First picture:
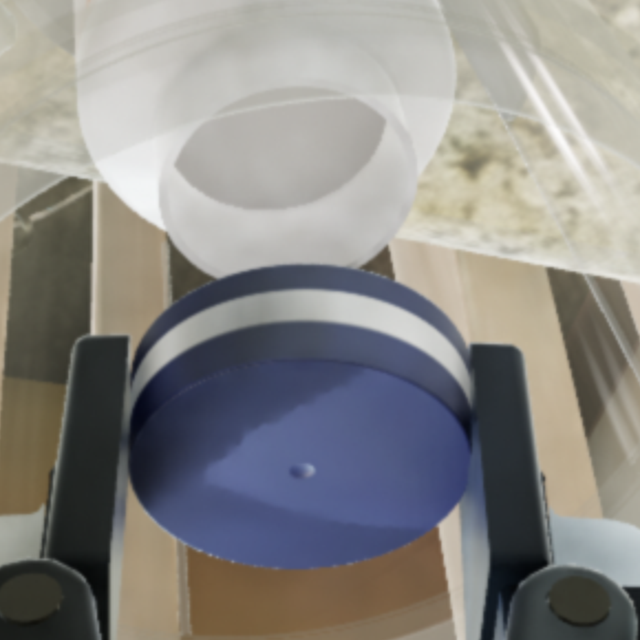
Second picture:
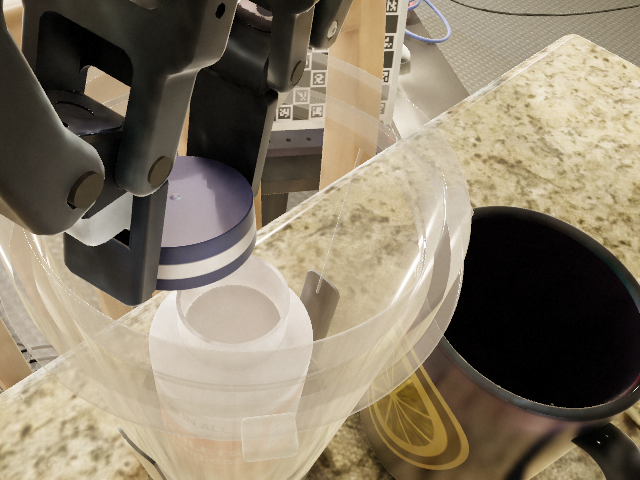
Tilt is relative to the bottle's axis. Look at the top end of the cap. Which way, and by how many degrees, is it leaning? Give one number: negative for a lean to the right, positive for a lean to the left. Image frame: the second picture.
+2°
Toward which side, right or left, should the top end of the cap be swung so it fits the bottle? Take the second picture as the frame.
right
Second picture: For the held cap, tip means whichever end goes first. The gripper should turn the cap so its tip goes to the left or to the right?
So the tip goes to the left.
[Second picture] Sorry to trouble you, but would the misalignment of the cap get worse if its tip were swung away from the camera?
No
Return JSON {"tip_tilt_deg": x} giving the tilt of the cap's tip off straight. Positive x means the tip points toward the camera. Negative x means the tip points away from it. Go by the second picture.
{"tip_tilt_deg": 11}
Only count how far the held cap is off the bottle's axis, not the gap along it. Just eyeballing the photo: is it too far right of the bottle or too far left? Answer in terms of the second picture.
It's too far left.
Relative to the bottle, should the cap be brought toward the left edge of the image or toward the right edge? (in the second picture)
It should be brought toward the right edge.
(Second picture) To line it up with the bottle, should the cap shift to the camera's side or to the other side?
the camera's side
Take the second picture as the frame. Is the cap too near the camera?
No
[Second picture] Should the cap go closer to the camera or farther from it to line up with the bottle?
Closer
